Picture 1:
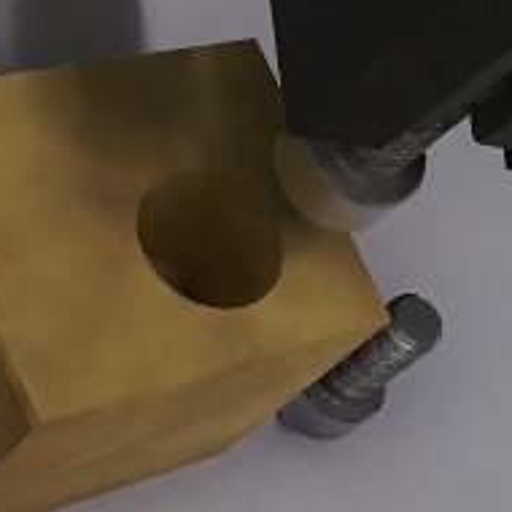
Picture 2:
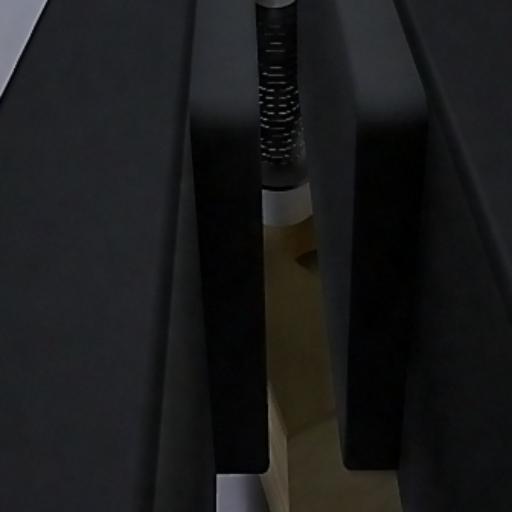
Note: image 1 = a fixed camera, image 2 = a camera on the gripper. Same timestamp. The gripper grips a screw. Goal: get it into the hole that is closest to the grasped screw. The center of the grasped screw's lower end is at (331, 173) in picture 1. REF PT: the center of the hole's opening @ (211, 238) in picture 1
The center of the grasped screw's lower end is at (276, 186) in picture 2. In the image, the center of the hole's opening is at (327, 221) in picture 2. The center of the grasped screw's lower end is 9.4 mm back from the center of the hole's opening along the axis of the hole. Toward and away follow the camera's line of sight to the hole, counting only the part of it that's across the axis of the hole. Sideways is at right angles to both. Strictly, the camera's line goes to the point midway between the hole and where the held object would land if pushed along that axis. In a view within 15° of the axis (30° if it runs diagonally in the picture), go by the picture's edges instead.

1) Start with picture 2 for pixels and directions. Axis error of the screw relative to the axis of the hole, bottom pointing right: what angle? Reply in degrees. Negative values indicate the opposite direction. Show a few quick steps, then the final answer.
Bottom at (276, 186)
20 mm back along its center line: (274, 41)
If it were straight, that would be at (271, 51)
The difference has a component of 2.4 px right
At about 10.29 px/mm, that's 2.4 / 10.29 = 0.2 mm
Its rear end leans asin(0.2 / 20) = 1° that way, so its bottom points left
Answer: -1
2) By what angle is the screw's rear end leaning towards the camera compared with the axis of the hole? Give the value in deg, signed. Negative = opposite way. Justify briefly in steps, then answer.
If it were straight, the screw would be seen about 34° from end-on
It's seen about 38° from end-on
Its rear end leans 38 - 34 = 4° away from the camera, so its bottom points towards the camera
Answer: -4
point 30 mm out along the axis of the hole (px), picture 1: (400, 49)
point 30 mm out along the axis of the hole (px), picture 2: (329, 30)
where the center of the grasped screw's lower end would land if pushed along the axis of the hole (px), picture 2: (278, 239)
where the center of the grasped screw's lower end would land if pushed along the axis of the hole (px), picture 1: (277, 225)
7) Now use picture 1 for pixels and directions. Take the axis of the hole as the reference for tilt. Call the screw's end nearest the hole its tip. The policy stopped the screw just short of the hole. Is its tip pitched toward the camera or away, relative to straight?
Its tip is pitched away from the camera.
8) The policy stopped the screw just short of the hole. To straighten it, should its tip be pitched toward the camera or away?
Its tip should be pitched toward the camera.
